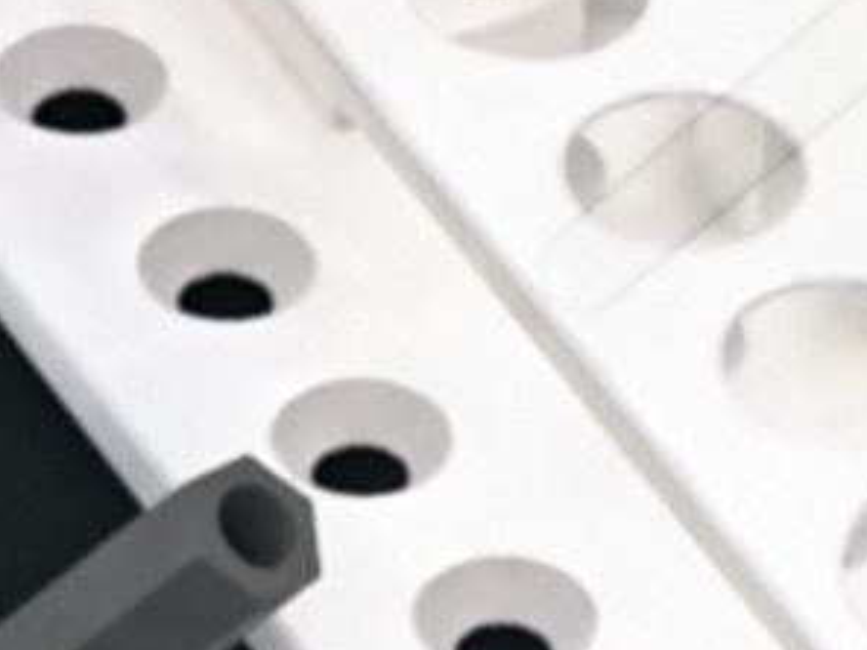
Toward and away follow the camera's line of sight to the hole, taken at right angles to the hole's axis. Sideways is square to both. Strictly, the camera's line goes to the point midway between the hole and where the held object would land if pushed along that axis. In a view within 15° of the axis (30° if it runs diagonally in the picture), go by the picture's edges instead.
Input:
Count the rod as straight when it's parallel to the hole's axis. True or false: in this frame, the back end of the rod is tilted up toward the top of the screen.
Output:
True

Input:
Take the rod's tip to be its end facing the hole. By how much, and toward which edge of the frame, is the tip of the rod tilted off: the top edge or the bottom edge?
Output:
2° toward the bottom edge
